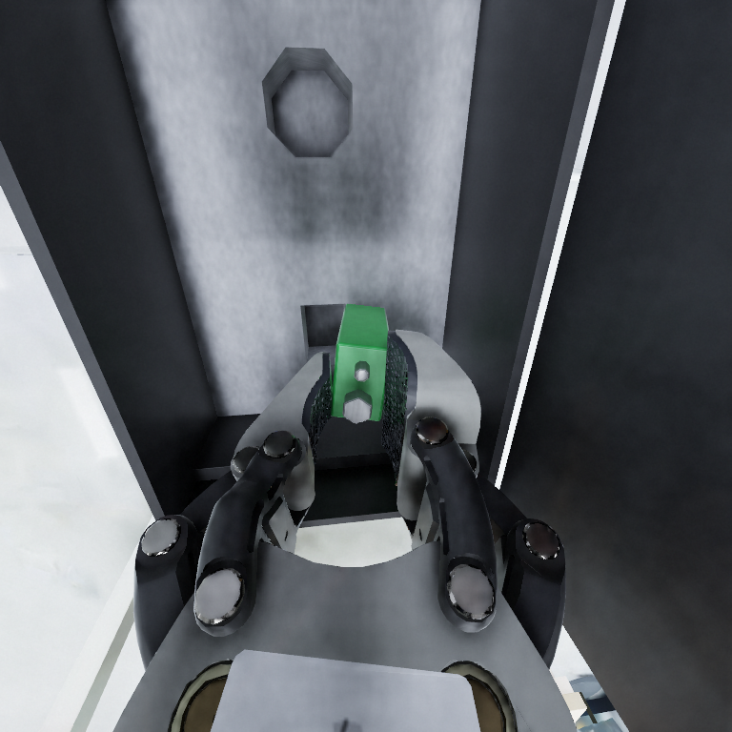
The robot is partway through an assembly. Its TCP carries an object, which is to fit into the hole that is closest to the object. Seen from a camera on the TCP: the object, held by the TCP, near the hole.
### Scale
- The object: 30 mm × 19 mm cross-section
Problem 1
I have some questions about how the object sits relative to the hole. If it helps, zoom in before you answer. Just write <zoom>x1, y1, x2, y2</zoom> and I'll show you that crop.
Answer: <zoom>280, 230, 470, 420</zoom>
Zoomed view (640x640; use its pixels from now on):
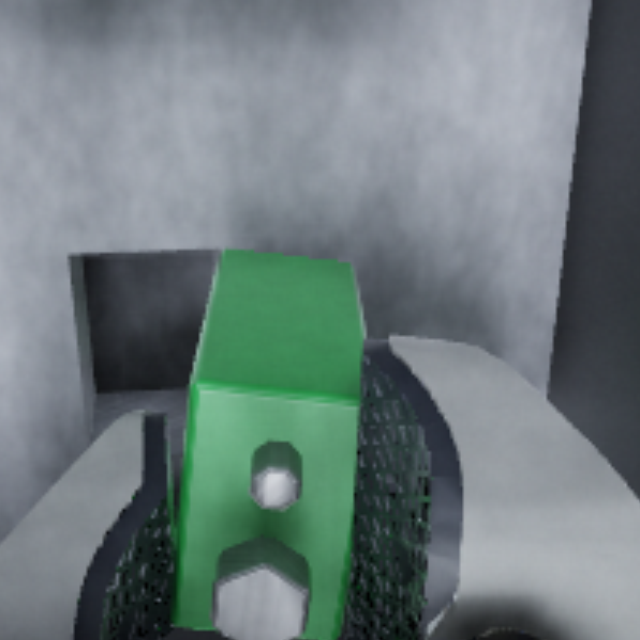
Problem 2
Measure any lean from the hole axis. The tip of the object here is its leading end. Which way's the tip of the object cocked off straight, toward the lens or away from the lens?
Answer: Away
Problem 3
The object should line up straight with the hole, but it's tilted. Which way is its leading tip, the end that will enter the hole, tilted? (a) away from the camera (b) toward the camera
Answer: a
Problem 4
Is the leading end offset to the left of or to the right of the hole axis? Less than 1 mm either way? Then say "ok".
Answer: right
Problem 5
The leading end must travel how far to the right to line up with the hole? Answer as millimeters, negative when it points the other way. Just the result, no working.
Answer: -17.8
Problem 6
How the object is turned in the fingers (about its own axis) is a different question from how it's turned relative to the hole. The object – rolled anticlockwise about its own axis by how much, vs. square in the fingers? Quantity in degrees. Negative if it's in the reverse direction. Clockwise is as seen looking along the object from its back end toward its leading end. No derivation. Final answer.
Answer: -7
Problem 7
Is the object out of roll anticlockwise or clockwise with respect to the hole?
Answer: clockwise
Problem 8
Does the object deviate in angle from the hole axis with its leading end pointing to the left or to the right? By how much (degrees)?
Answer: 7 deg right
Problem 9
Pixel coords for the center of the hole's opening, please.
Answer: (152, 357)
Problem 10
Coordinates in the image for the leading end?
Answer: (276, 353)
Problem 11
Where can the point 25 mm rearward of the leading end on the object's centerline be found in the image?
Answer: (273, 424)
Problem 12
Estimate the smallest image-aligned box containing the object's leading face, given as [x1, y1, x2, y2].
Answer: [201, 244, 356, 453]
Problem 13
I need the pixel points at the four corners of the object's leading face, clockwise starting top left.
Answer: (219, 244), (356, 260), (327, 453), (201, 439)
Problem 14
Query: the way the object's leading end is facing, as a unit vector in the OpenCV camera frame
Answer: [0.00, -0.44, 0.90]
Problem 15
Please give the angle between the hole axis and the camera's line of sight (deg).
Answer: 23
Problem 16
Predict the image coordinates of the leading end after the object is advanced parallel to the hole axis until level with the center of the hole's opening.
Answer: (274, 346)
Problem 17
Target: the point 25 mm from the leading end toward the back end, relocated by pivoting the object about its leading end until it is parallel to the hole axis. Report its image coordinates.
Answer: (297, 430)
